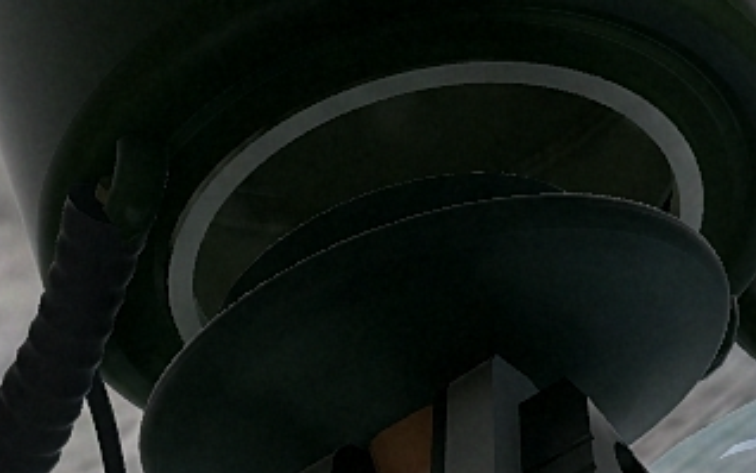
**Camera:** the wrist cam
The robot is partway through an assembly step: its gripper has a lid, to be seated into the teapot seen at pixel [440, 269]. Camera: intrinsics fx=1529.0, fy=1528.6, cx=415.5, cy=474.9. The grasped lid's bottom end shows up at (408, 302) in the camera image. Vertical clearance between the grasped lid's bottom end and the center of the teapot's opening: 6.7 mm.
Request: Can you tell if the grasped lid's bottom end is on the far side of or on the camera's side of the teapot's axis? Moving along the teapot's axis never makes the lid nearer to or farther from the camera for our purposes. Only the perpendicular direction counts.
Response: camera's side

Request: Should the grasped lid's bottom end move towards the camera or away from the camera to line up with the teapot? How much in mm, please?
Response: away, 4 mm

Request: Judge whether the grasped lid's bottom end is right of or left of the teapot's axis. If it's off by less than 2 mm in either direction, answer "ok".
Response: left

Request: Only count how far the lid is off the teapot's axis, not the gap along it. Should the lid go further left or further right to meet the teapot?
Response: right

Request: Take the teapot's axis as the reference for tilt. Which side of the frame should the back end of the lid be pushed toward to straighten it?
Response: Left

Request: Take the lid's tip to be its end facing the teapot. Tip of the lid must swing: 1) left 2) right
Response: 2

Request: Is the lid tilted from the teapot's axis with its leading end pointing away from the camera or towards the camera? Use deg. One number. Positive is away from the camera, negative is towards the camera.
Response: -6

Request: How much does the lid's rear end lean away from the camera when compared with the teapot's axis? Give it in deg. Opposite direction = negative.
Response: 6
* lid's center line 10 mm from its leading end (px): (435, 382)
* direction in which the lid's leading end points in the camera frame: [-0.28, -0.86, 0.42]
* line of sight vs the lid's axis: 59°
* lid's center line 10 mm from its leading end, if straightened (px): (426, 379)
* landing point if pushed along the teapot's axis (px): (396, 253)
